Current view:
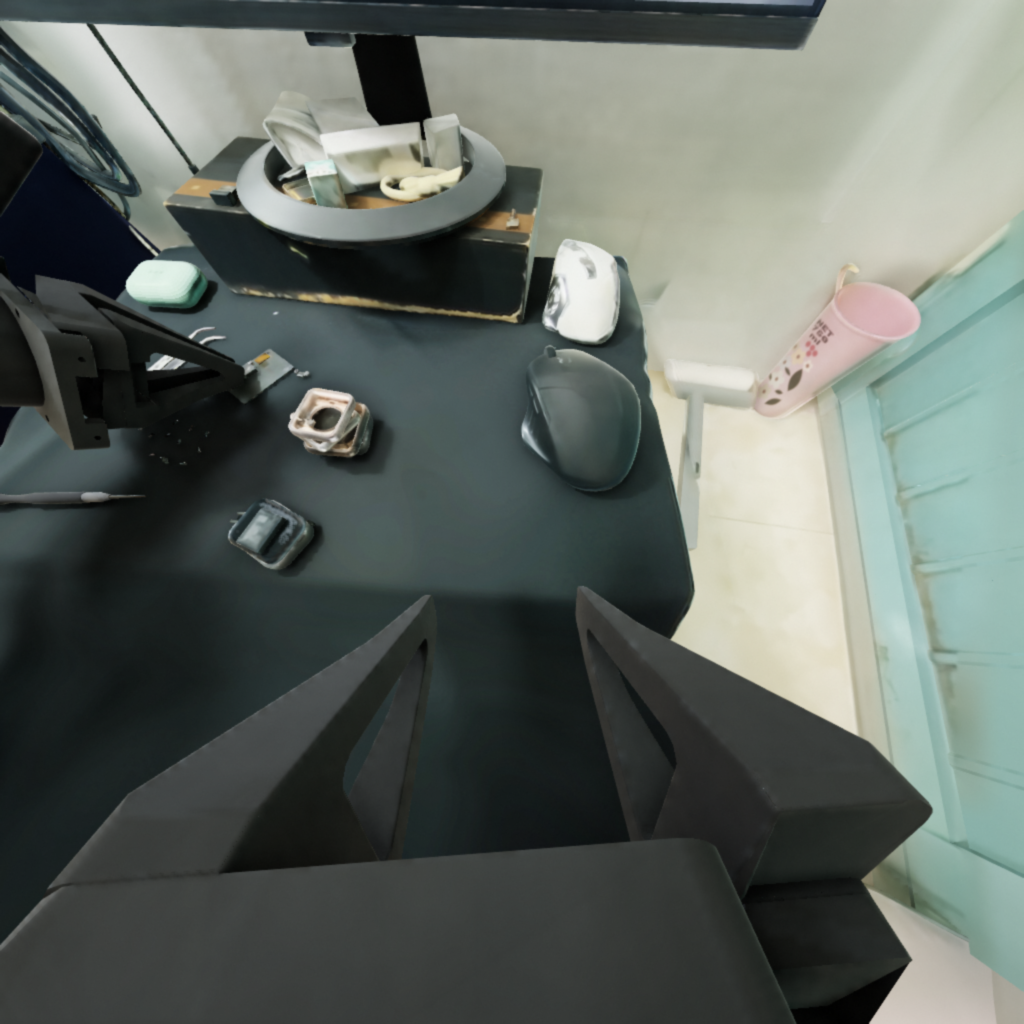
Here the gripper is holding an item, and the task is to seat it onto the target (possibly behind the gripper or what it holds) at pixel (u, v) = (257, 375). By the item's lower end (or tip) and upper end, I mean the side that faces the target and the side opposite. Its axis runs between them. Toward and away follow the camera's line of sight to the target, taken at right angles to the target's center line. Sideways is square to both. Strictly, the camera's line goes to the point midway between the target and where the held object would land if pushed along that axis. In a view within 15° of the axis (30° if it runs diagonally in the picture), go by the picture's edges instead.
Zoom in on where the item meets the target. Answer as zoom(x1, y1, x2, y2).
zoom(170, 290, 360, 480)
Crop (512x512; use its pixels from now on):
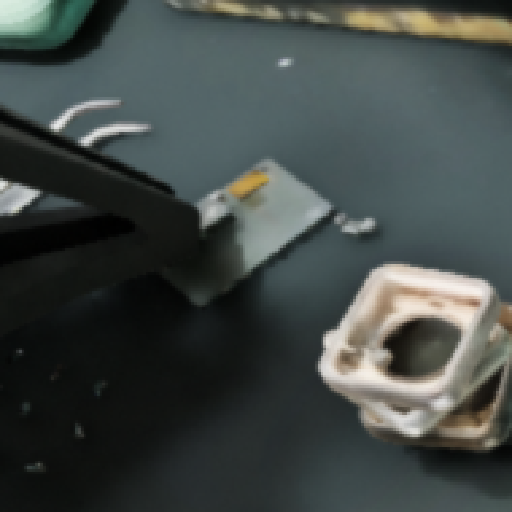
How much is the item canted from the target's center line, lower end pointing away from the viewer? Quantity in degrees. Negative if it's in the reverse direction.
+1
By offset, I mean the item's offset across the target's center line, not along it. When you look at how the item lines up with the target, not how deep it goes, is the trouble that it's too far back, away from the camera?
Yes
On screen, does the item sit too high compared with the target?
No
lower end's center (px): (188, 236)
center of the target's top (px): (234, 229)
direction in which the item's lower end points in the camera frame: [-0.02, 0.34, 0.94]
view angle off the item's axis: 55°
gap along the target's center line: 2 mm
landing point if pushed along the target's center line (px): (193, 241)
